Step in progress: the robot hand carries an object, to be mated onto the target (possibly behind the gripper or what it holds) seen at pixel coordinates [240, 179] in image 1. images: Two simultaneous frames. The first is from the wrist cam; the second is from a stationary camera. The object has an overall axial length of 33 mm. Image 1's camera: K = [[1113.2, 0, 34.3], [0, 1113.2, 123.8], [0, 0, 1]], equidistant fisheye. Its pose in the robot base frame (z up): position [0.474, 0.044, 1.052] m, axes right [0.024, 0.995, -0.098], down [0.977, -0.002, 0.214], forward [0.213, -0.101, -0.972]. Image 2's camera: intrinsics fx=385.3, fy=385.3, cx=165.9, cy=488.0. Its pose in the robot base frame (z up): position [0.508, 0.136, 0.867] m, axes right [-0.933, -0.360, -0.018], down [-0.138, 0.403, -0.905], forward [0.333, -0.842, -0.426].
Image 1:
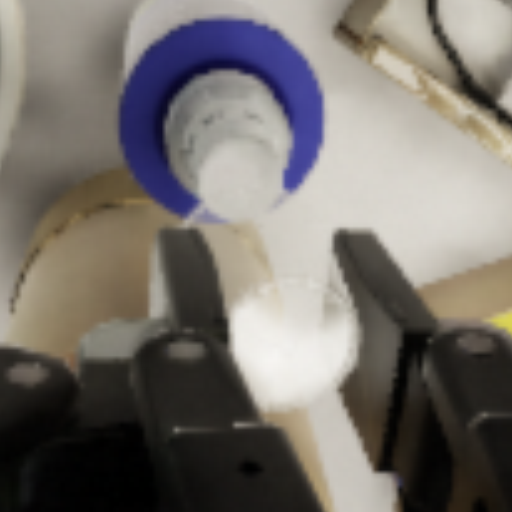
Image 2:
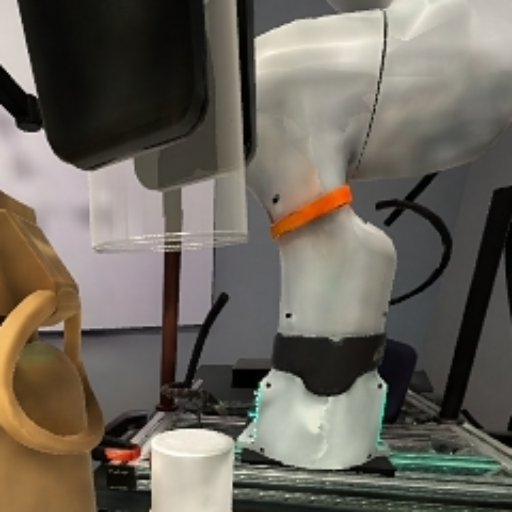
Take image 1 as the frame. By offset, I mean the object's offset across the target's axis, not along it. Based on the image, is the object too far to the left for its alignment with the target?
Yes

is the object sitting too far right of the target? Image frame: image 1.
no

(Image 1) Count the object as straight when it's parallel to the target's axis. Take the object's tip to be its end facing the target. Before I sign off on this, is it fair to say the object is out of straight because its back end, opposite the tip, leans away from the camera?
Yes

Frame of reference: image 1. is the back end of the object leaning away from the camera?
yes

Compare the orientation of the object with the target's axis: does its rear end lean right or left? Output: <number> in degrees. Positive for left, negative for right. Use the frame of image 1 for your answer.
-4

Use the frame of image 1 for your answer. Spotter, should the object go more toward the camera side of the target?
Yes

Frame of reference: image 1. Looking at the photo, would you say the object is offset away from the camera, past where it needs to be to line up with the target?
Yes
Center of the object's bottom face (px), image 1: x=250, y=263
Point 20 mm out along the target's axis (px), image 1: x=249, y=209
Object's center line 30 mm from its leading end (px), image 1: x=283, y=337
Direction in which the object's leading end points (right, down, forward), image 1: [0.02, -0.23, 0.97]
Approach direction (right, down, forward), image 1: [0.10, -0.21, 0.97]
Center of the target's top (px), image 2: x=192, y=440
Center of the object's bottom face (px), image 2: x=169, y=247
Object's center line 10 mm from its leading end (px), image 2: x=165, y=175
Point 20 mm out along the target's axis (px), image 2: x=193, y=337
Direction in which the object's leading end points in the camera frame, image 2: [0.06, 0.87, 0.48]
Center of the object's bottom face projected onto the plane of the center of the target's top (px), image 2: x=171, y=436
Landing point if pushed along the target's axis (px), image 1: x=234, y=204

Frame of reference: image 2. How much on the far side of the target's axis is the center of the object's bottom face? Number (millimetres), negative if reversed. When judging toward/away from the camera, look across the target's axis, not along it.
+2.5

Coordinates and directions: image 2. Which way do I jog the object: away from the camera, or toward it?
toward

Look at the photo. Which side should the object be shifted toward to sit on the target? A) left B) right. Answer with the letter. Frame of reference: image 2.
B

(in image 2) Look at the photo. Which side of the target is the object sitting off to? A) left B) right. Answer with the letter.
A

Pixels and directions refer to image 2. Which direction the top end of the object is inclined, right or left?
It is inclined to the left.

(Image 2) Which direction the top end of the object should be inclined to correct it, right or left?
It should be inclined to the right.
